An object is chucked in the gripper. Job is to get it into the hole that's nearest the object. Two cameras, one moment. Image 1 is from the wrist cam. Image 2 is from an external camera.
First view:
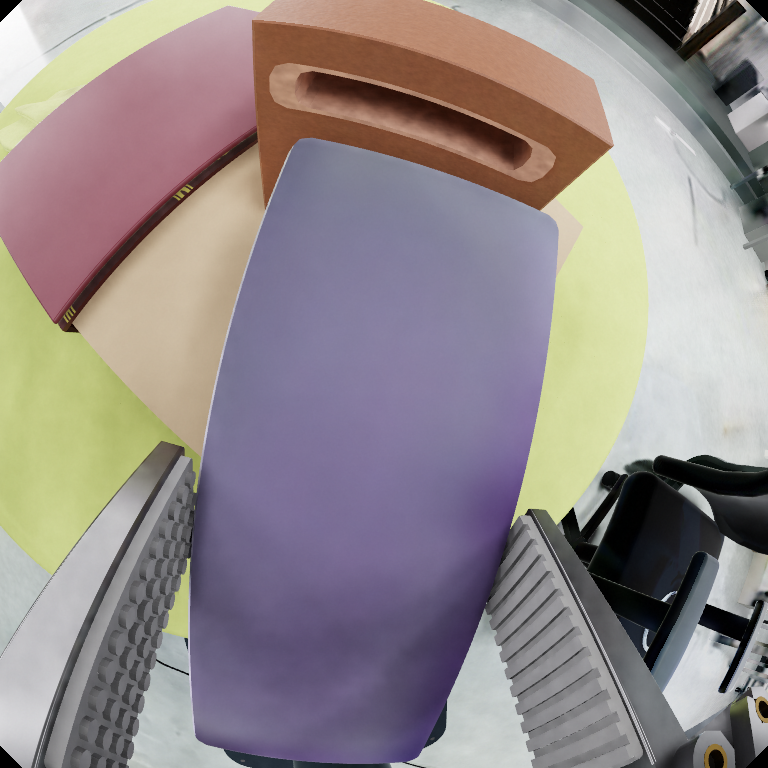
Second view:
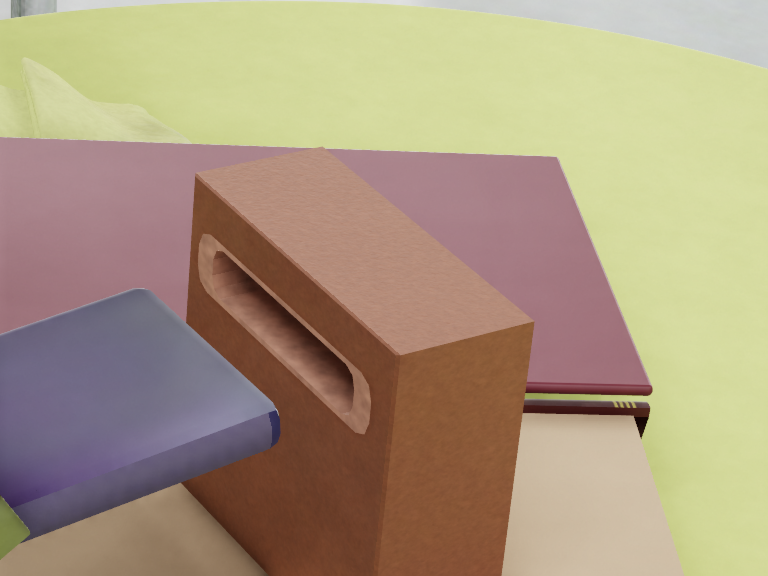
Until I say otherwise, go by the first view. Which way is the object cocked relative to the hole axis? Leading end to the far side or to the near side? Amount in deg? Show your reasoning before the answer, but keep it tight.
Leading end at (433, 177)
50 mm back along its center line: (385, 400)
If it were straight, that would be at (390, 398)
The difference has a component of 4.4 px to the far side
At about 0.79 px/mm, that's 4.4 / 0.79 = 5.6 mm
Its rear end leans asin(5.6 / 50) = 6° that way, so its leading end points to the near side
Answer: 6° to the near side

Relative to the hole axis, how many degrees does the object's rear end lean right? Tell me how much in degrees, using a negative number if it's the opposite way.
0

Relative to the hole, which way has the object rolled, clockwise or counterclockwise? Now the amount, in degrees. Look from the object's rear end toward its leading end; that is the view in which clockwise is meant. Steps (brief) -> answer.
Across its leading end, its midline runs from (300, 144) to (548, 223)
Matched to the hole, that would run from (300, 142) to (547, 224)
So it's rolled about 1° counterclockwise
Answer: 1° counterclockwise
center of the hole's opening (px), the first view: (415, 116)
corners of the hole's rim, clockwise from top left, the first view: (296, 68), (538, 147), (514, 174), (294, 105)
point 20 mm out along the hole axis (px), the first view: (402, 167)
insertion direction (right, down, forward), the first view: [0.20, -0.97, 0.17]
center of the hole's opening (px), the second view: (280, 330)
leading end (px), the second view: (215, 360)
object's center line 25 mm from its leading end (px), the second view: (118, 395)
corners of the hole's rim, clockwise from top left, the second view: (214, 243), (355, 373), (351, 422), (211, 291)
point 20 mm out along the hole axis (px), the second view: (205, 348)
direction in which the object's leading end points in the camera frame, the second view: [0.84, -0.30, 0.45]
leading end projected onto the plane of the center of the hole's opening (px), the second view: (296, 340)
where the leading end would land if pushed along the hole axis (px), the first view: (443, 122)

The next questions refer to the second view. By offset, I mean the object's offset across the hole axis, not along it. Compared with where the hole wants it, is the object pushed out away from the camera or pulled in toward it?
Pulled in

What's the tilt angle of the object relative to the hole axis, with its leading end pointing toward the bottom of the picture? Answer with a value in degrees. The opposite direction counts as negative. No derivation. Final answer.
-6

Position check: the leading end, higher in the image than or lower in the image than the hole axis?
lower
